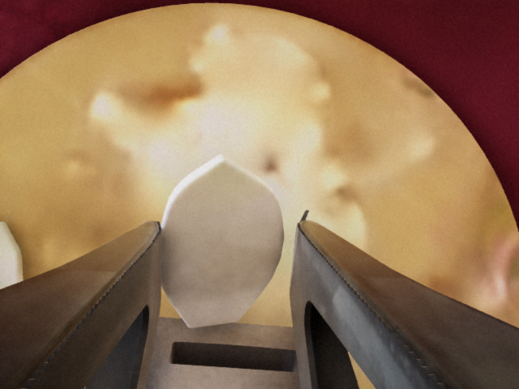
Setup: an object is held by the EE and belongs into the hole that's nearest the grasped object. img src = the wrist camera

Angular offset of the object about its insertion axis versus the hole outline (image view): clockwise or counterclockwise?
counterclockwise
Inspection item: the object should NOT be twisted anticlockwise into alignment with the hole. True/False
True
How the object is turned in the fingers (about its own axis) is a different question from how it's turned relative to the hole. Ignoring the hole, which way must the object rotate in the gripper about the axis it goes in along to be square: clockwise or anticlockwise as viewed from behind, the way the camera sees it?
clockwise
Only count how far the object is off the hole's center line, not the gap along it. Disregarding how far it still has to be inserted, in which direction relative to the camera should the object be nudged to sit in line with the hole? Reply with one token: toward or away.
toward
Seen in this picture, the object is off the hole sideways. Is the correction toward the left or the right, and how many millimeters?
Toward the right, 6 mm
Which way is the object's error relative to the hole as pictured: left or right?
Left
